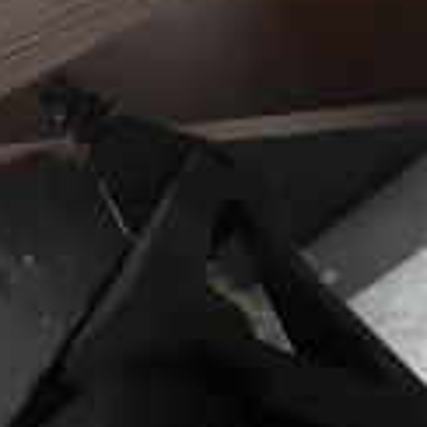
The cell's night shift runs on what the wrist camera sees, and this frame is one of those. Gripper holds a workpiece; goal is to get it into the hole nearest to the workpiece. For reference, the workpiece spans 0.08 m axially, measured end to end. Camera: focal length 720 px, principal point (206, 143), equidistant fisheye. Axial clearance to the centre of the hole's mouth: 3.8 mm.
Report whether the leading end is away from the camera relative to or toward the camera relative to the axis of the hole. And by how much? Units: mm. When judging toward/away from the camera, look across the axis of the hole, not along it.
Unclear from this view: probably between 9.0 mm toward and 5.0 mm away. I'd look again from closer, or from another side.
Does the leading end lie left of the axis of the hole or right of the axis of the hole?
right
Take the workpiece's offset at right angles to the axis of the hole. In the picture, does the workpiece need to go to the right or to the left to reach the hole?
It needs to go to the left.
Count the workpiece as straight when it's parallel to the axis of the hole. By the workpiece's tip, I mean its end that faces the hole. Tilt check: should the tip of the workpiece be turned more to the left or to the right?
left
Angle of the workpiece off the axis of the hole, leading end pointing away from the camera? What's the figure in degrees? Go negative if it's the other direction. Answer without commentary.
1
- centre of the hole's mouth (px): (288, 310)
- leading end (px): (287, 292)
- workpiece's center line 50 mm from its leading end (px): (140, 165)
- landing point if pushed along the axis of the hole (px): (297, 302)
